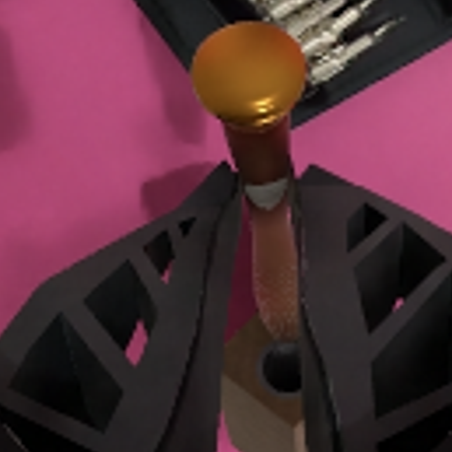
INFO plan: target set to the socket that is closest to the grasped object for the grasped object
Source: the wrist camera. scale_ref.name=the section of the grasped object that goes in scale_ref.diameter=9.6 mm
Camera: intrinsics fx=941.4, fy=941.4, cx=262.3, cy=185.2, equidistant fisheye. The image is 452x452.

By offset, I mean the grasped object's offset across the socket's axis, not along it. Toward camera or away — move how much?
4.7 mm toward the camera.
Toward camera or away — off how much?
4.7 mm away from the camera.
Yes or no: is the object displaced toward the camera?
No
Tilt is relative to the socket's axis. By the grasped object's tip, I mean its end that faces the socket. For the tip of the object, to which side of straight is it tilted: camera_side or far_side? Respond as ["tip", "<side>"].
["tip", "far_side"]
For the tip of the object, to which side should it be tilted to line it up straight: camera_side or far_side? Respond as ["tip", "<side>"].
["tip", "camera_side"]
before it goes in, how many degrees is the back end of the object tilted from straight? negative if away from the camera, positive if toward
+6°
